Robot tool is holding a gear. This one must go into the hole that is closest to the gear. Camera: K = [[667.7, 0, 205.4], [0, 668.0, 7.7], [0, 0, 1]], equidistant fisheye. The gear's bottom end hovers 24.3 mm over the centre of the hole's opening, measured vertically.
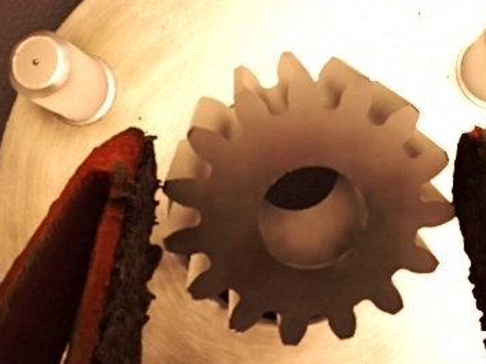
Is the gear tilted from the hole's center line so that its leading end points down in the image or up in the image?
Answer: up

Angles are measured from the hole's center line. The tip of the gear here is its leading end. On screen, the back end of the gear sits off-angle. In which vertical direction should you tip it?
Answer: Up

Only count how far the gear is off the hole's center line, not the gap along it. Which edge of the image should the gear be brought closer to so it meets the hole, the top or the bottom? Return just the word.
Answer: bottom

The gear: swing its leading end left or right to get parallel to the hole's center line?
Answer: right

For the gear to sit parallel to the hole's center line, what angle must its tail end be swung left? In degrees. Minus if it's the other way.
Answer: 8

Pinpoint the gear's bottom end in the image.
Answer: (296, 169)

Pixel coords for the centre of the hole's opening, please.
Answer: (286, 207)

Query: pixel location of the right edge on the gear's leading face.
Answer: (413, 159)

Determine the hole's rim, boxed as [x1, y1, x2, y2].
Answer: [169, 91, 405, 324]

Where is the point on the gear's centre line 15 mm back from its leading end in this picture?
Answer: (304, 196)

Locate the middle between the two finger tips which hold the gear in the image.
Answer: (309, 185)

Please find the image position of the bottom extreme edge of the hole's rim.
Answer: (287, 326)

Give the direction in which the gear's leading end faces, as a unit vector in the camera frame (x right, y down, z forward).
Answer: [0.04, -0.03, 1.00]

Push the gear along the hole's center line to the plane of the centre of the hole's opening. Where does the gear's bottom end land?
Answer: (302, 180)

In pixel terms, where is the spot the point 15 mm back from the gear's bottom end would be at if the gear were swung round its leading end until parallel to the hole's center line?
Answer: (290, 161)

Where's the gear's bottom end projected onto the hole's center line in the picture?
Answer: (277, 203)

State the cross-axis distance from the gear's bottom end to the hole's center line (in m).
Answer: 0.0067
